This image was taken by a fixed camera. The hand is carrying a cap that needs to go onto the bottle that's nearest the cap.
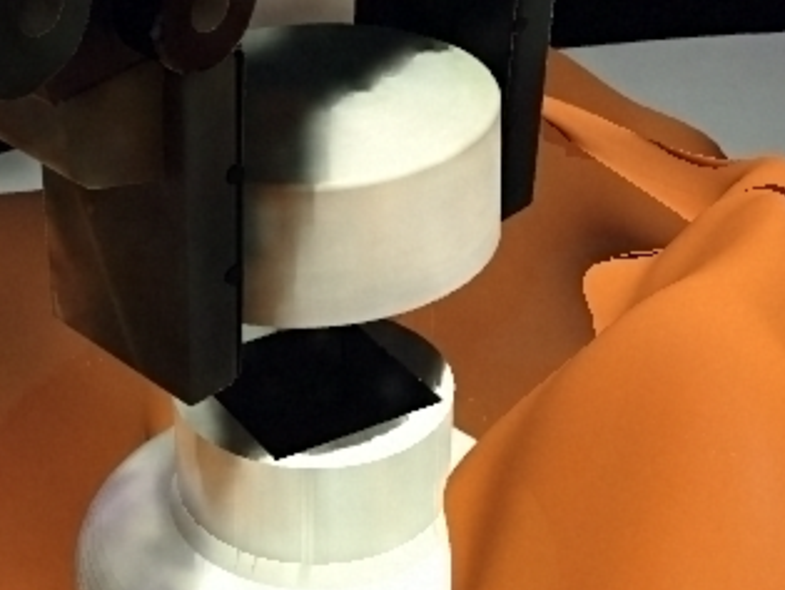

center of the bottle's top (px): (311, 382)
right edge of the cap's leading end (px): (499, 221)
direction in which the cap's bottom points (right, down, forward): [0.11, 0.86, 0.49]
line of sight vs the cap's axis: 61 degrees
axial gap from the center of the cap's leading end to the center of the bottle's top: 19 mm
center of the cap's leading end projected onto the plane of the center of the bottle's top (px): (310, 381)

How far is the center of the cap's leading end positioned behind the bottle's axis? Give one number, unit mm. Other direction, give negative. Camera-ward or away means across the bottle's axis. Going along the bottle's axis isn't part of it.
0

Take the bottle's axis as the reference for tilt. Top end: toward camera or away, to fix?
toward

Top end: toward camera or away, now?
away
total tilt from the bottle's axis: 3 degrees
